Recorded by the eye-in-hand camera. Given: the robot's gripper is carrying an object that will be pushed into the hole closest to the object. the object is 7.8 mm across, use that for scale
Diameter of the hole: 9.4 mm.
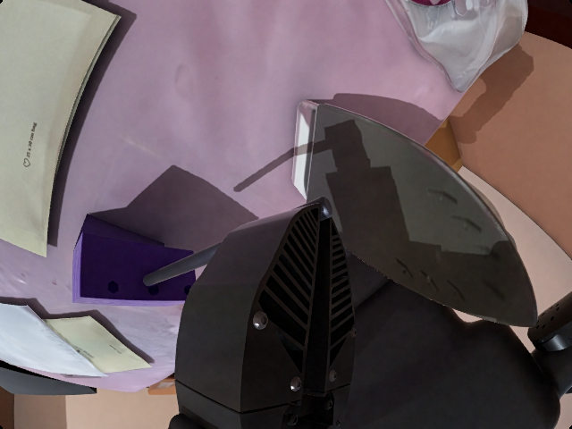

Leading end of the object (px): (147, 280)
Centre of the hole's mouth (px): (153, 289)
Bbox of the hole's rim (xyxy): [148, 283, 159, 295]
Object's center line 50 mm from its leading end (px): (182, 266)
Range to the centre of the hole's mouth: 19.7 cm
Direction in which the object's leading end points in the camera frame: [-0.81, 0.36, 0.47]
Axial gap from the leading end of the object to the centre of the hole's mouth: 9 mm
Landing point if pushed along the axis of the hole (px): (142, 282)
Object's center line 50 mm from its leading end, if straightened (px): (181, 266)
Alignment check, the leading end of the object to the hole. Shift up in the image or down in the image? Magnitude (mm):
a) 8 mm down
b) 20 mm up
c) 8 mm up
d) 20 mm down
a
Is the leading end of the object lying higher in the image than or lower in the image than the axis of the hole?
Higher
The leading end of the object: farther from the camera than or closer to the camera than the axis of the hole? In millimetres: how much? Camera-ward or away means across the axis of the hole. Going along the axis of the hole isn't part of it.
Closer, 6 mm
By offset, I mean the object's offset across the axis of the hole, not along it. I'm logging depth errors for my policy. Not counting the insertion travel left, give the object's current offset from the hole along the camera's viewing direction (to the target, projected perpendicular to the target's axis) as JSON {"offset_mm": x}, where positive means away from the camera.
{"offset_mm": -6}
